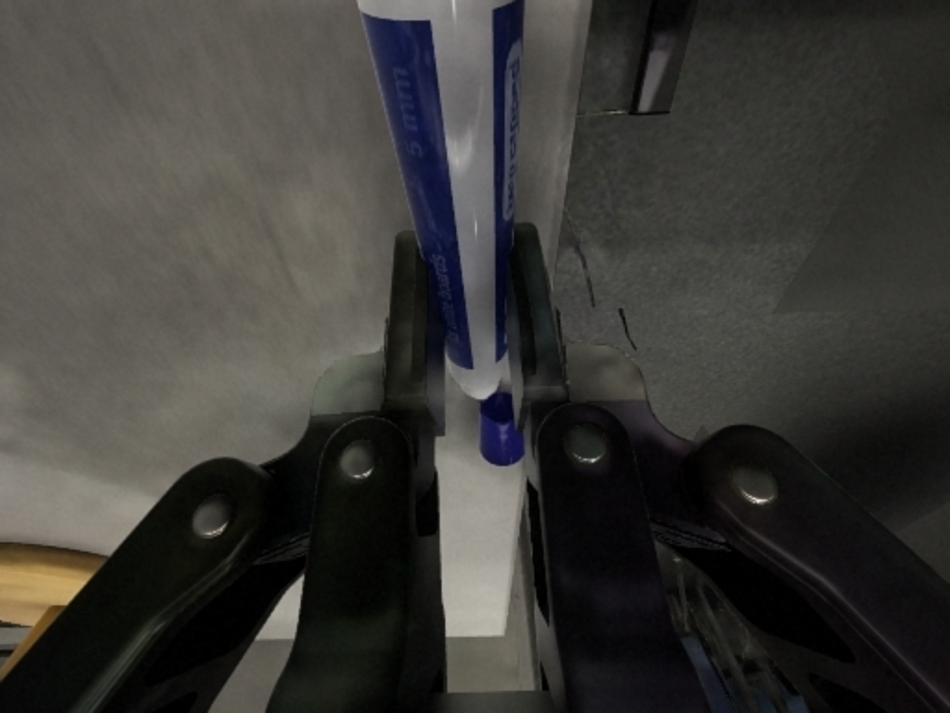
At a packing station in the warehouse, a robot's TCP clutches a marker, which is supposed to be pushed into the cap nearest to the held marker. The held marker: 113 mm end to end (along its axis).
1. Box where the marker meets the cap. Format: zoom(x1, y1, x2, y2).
zoom(380, 300, 570, 490)
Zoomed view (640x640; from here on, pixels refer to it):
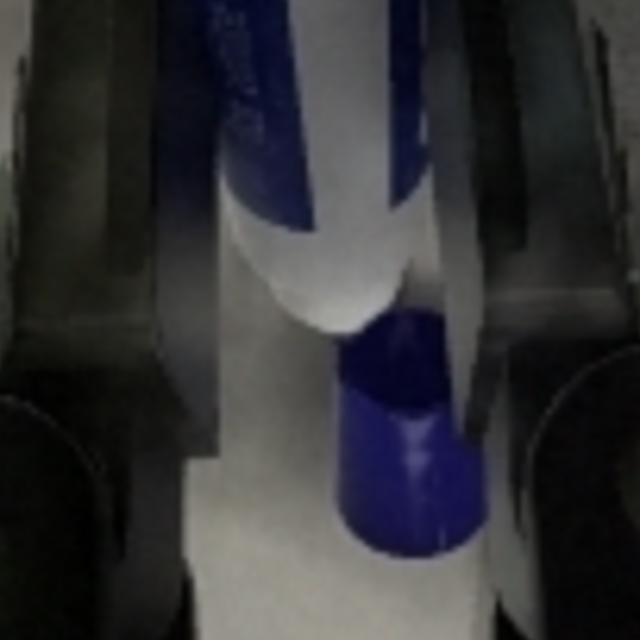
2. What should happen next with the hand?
Tilt the marker's tail end 18° further from the camera, pivoting on its leading end. Move the marker 7 mm to the right. Then slide it straight in.
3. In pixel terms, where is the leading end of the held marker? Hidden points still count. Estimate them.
(344, 333)
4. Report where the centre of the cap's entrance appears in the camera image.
(408, 358)
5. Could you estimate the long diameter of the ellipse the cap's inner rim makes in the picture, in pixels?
127 px
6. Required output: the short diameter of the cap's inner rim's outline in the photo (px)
94 px
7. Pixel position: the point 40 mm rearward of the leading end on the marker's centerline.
(322, 98)
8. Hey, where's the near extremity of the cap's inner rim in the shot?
(412, 408)
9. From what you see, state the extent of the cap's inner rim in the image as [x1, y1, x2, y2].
[345, 313, 473, 408]
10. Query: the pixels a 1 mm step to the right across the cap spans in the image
9.5
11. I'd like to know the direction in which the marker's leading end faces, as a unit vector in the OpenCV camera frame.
[0.06, 0.54, 0.84]
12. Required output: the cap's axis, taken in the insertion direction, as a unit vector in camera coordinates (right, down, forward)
[0.07, 0.77, 0.63]
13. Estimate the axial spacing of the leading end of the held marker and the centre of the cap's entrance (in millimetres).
5 mm
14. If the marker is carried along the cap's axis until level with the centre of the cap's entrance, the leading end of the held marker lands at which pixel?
(347, 363)
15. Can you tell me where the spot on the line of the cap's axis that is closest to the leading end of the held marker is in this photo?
(408, 328)
